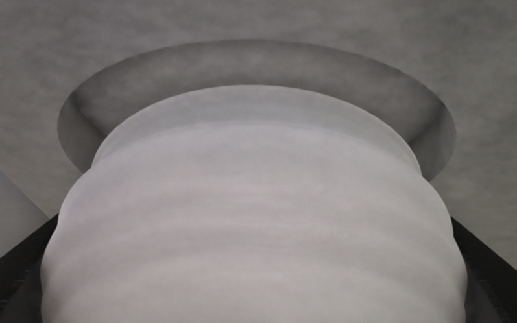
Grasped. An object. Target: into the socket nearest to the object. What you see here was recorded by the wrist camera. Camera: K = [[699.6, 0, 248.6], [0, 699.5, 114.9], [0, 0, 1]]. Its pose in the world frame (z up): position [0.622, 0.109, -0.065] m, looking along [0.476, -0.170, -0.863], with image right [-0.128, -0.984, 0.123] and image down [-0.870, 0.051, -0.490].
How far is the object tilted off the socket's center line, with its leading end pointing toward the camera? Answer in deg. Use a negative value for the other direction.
-12
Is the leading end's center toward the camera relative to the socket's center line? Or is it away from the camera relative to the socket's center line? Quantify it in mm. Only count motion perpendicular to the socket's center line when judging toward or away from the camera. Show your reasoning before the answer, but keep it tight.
Leading end at [255, 193], socket at [255, 153]
Gap along the axis ≈ 5.1 mm
Pushed straight in, it lands at [256, 166]
Its miss has a component of 12.5 px away from the camera
Scale that way ≈ 2.67 px/mm
Offset = 12.5 / 2.67 = 4.7 mm
Answer: away, 4.7 mm
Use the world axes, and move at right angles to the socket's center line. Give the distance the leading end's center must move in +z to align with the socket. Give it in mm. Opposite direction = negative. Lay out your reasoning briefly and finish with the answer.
Move right ≈ -0.2 mm, along [-0.16, -0.98, 0.12]
Move away from the camera ≈ -4.7 mm, along [-0.02, -0.12, -0.99]
z: -0.2 × 0.12 + -4.7 × -0.99 = 4.6 mm
Answer: 4.6
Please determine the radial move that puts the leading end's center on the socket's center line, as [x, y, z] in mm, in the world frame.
[0.1, 0.7, 4.6]
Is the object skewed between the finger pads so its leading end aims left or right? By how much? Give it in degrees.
0 deg
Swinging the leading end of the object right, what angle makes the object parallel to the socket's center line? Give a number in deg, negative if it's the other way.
0
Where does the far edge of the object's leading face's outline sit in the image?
[253, 274]
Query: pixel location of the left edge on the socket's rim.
[62, 148]
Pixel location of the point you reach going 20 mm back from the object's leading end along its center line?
[253, 306]
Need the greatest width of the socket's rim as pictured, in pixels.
398 px
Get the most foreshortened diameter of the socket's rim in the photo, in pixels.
184 px
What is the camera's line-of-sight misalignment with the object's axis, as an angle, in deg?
55 deg
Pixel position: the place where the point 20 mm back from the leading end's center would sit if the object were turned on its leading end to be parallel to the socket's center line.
[252, 316]
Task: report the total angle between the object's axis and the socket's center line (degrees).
12 deg
